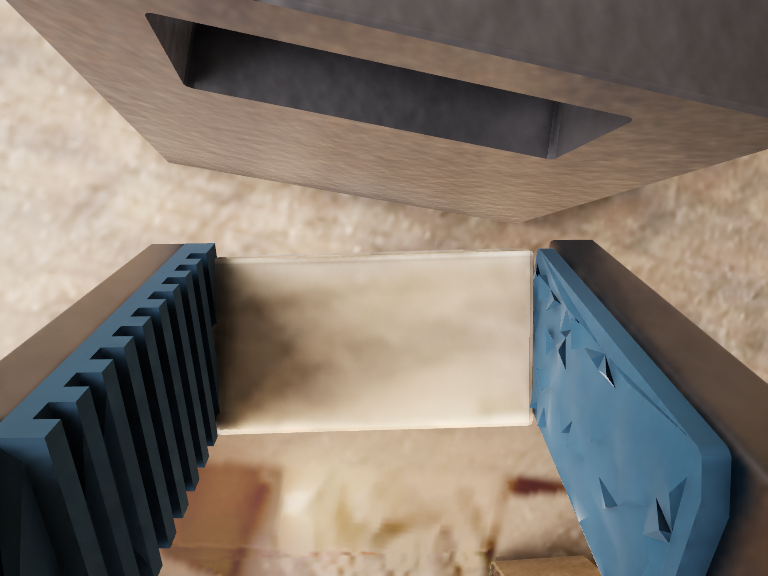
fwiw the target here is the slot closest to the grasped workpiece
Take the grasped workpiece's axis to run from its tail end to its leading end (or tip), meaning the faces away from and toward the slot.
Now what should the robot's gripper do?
Swing the grasped workpiece's tail end 10.3 deg left and 6.0 deg to the near side, pivoting on its leading end. Turn it 9.5 deg clockwise, as seen from its tail end. Move the grasped workpiece 21.5 mm to the near side. Then push it straight in.
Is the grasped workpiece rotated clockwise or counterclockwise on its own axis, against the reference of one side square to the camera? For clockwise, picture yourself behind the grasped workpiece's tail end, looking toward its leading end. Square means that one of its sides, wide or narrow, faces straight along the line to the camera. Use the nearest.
counterclockwise
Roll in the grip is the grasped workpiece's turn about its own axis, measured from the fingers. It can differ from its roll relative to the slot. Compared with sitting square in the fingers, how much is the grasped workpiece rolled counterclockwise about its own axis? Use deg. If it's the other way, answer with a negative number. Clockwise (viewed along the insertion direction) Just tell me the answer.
0.5
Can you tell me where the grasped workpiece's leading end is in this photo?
(372, 251)
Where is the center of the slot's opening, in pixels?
(391, 101)
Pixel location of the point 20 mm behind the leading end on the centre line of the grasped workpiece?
(376, 385)
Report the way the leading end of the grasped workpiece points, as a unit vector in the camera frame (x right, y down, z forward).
[-0.03, -1.00, -0.08]
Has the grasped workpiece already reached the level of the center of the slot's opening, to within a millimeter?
no
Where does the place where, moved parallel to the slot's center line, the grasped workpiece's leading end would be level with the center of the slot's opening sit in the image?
(386, 154)
